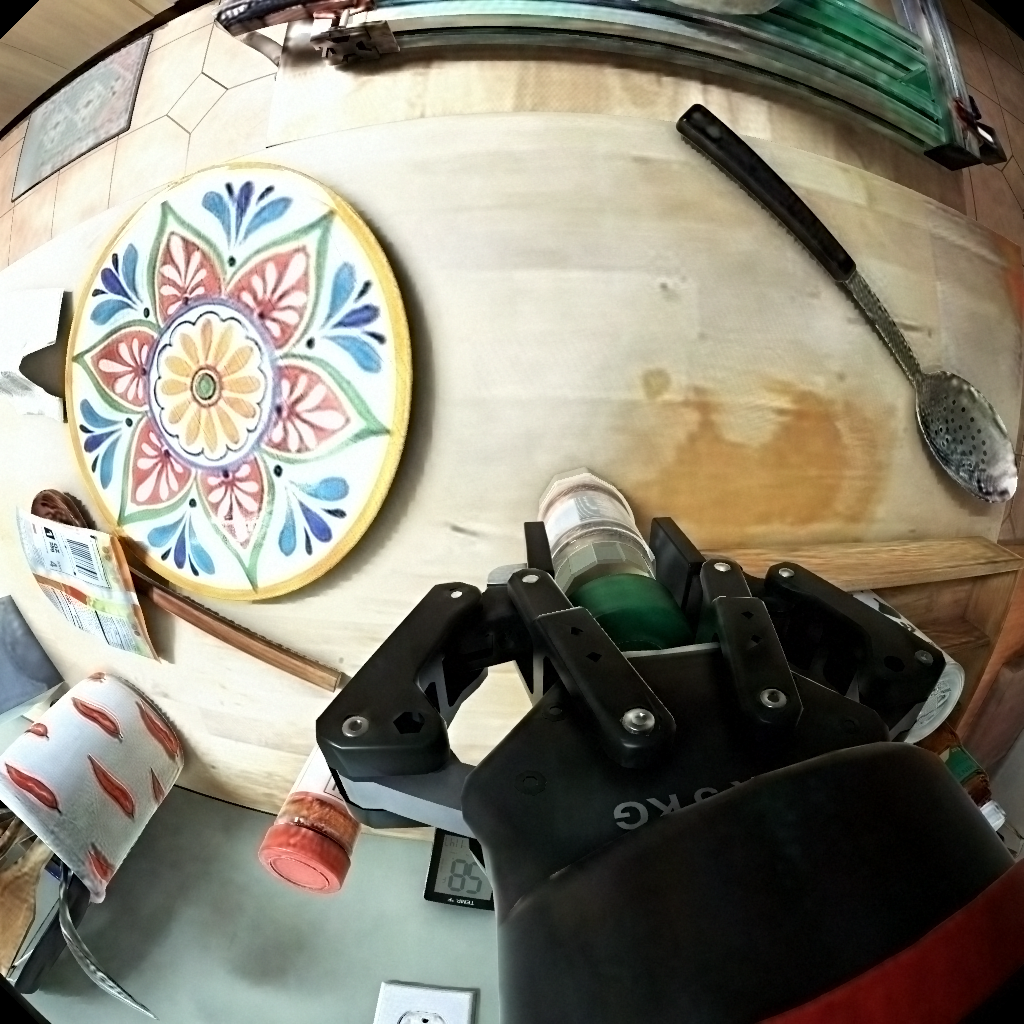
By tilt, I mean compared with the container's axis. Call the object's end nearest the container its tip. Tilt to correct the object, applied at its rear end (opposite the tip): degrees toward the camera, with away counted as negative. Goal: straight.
9°
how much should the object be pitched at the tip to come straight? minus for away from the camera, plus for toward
-9°
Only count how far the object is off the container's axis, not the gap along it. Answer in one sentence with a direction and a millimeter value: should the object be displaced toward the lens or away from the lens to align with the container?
It should be displaced 2.2 mm toward the lens.
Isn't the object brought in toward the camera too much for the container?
No
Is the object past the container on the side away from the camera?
Yes
